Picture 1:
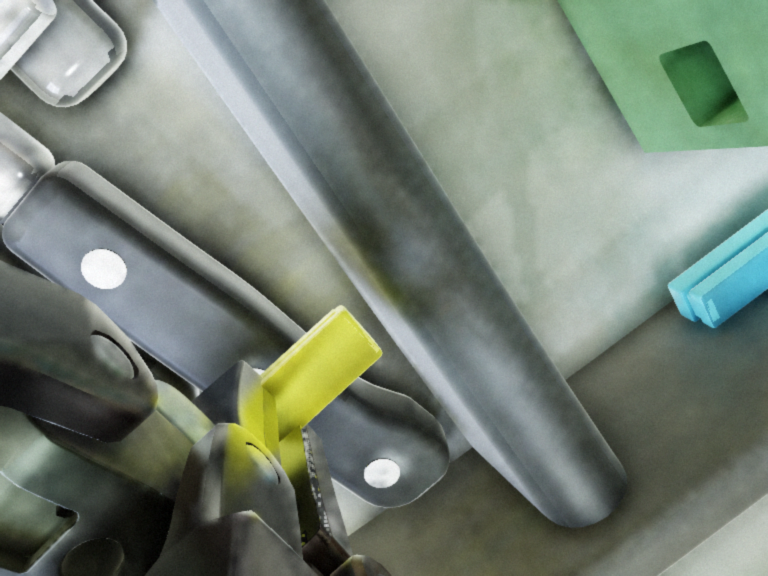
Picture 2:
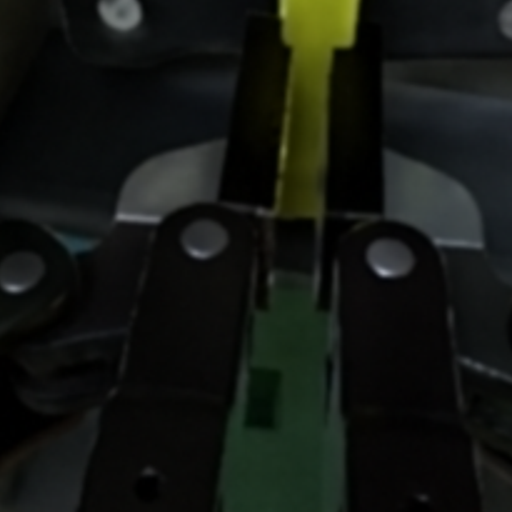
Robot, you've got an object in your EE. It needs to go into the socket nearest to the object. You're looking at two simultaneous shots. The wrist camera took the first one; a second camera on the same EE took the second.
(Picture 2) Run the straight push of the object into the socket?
Not yet. Swing the object's back end 6° to the right and 4° further from the camera, pivoting on its leading end. Turn it 4° clockwise, as seen from its back end. Then guide it straight in.

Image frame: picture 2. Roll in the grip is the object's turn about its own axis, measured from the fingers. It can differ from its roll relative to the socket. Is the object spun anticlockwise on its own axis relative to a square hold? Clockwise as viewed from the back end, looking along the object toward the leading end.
Yes
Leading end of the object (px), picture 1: (361, 326)
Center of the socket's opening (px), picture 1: (701, 86)
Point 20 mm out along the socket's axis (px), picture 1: (601, 157)
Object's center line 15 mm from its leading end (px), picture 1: (291, 390)
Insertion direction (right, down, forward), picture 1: [0.82, -0.58, 0.02]
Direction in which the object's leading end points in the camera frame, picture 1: [0.74, -0.67, 0.04]
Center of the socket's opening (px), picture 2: (249, 396)
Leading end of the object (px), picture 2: (301, 196)
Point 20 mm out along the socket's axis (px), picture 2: (262, 347)
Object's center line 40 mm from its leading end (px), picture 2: (318, 12)
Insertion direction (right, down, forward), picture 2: [-0.13, 0.67, 0.73]
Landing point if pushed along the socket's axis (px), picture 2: (249, 398)
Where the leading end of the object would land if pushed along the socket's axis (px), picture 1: (702, 86)

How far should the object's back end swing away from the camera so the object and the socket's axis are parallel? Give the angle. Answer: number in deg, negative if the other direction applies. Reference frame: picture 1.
1

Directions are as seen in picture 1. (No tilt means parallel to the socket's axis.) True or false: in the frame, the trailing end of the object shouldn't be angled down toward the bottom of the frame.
True
